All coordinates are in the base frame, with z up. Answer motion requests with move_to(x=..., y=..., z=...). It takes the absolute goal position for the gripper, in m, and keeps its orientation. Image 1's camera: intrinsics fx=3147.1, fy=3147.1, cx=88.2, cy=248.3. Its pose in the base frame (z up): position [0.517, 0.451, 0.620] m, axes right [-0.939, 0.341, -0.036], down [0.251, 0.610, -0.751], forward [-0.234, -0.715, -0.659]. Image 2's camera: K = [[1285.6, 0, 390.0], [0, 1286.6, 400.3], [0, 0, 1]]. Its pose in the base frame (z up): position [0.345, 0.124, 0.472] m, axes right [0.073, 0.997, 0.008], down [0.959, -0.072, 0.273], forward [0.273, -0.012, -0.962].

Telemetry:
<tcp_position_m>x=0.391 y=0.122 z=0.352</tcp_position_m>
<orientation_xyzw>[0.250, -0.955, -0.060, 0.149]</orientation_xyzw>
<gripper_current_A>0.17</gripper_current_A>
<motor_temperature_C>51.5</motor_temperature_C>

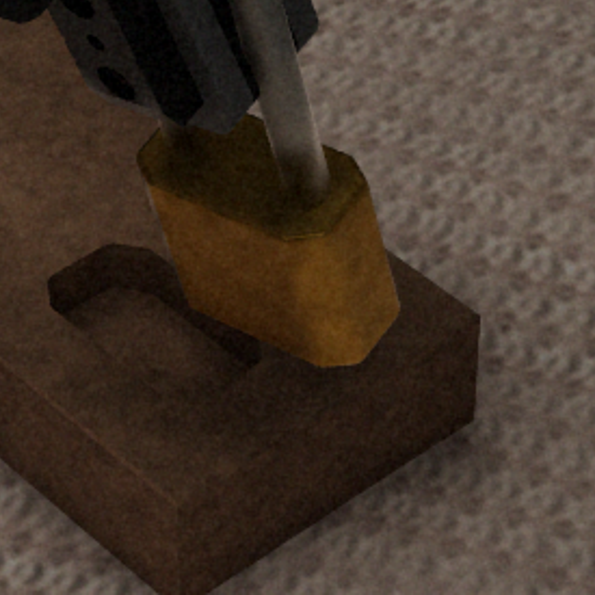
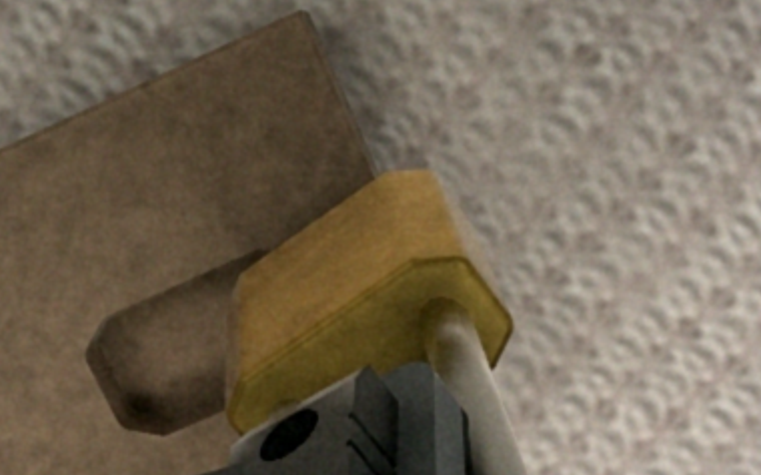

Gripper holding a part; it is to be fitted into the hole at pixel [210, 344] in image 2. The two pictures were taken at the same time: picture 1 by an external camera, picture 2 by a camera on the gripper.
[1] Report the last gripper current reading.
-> 0.17 A
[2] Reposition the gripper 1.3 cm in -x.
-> move_to(x=0.378, y=0.122, z=0.352)
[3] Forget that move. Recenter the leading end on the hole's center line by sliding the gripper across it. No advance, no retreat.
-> move_to(x=0.405, y=0.098, z=0.352)
